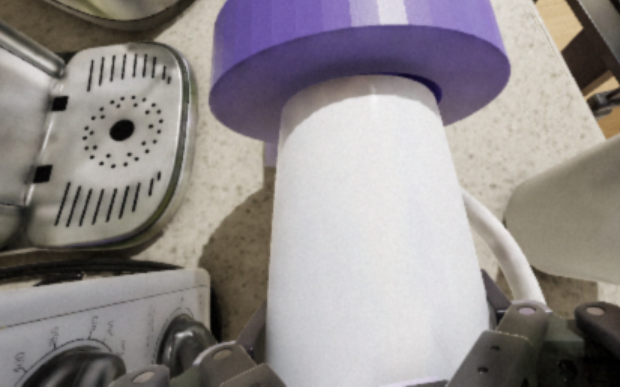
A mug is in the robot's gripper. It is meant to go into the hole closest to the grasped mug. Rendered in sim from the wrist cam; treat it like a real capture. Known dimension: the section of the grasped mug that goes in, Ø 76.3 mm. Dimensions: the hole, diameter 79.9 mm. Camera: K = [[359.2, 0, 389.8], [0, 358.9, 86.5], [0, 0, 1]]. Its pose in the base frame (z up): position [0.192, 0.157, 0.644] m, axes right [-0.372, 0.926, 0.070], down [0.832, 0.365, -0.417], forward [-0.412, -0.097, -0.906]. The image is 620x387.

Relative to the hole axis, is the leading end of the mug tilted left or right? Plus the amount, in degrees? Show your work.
Leading end at (359, 105)
50 mm back along its center line: (370, 214)
If it were straight, that would be at (372, 214)
The difference has a component of 2.0 px left
At about 2.37 px/mm, that's 2.0 / 2.37 = 0.8 mm
Its rear end leans asin(0.8 / 50) = 1° that way, so its leading end points right
So: right, 1°
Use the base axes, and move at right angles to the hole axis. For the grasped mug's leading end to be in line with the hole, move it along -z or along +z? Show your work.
Move right ≈ 3.4 mm, along [-0.50, 0.87, 0.04]
Move to the far side ≈ 16.0 mm, along [-0.02, 0.04, -1.00]
z: 3.4 × 0.04 + 16.0 × -1.0 = -15.9 mm
So: -z
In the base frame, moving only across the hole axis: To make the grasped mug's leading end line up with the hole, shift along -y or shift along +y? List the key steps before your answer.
Move right ≈ 3.4 mm, along [-0.50, 0.87, 0.04]
Move to the far side ≈ 16.0 mm, along [-0.02, 0.04, -1.00]
y: 3.4 × 0.87 + 16.0 × 0.04 = 3.6 mm
So: +y
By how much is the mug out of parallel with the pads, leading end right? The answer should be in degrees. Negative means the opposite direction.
0
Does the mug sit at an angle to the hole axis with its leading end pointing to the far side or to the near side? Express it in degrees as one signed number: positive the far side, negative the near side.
0
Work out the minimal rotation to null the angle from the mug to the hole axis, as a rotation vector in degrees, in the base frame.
[0, 0, 1]
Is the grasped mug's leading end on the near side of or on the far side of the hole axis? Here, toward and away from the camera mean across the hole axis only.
near side
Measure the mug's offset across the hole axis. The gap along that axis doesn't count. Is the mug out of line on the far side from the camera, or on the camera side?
On the camera side, 16.0 mm.
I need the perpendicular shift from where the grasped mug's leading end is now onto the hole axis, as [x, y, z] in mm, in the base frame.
[-2.0, 3.6, -15.9]
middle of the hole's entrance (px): (366, 107)
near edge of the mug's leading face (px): (355, 72)
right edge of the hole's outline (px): (441, 98)
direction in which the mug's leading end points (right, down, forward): [-0.12, -0.91, 0.41]
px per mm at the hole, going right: 1.9
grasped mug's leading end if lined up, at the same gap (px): (367, 115)
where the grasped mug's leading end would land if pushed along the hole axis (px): (358, 96)
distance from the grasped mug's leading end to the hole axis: 16.4 mm
